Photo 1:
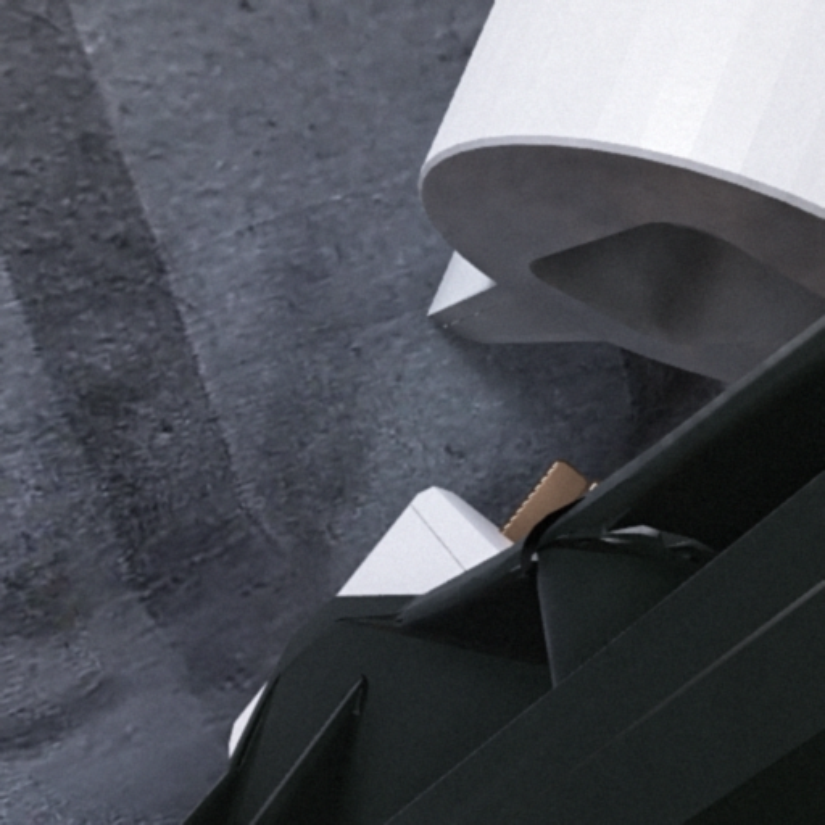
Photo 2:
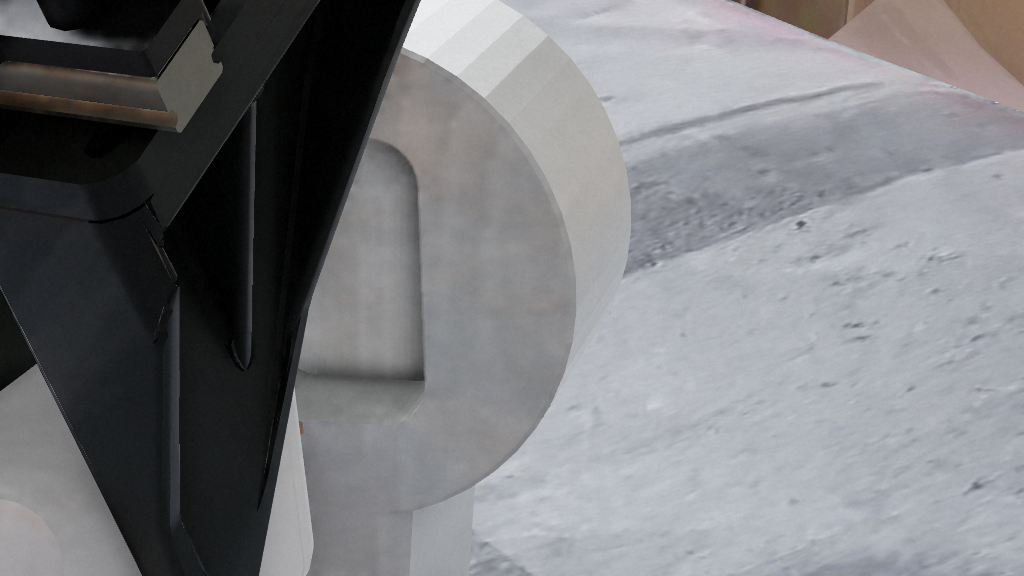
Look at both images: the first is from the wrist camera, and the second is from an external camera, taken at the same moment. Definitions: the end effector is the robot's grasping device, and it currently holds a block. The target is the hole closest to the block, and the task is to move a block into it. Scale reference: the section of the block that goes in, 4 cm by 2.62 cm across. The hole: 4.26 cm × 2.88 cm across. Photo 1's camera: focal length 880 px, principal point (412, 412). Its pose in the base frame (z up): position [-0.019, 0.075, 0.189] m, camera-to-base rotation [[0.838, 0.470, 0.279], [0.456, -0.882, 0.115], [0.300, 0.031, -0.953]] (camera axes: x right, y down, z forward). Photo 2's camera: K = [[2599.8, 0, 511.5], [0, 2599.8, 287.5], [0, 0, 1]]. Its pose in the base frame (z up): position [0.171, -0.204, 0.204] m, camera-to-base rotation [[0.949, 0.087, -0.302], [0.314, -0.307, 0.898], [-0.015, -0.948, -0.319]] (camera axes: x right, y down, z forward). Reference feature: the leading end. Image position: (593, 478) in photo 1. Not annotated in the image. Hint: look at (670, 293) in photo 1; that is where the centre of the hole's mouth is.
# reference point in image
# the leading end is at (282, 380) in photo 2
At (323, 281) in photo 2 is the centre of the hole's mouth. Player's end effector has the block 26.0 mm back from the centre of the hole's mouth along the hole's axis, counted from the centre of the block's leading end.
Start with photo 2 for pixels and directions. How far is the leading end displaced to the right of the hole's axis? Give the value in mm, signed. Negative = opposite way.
2.6
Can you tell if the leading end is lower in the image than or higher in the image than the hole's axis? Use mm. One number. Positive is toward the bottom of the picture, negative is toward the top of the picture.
5.1
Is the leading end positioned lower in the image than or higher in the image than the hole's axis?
lower
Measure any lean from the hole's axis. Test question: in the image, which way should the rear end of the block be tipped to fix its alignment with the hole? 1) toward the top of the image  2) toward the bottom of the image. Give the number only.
1
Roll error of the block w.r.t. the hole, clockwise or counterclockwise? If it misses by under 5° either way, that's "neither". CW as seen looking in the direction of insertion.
neither
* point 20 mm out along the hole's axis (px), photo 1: (614, 433)
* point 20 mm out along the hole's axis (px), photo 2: (277, 327)
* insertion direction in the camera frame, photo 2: [0.24, -0.31, 0.92]
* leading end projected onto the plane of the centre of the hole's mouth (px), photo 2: (341, 316)
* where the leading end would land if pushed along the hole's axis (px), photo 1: (663, 305)
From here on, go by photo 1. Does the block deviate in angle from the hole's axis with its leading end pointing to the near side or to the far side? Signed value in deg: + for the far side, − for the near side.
-1.1
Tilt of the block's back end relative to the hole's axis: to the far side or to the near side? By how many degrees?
1.1° to the far side
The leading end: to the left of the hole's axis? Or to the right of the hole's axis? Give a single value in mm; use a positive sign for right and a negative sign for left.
-0.3
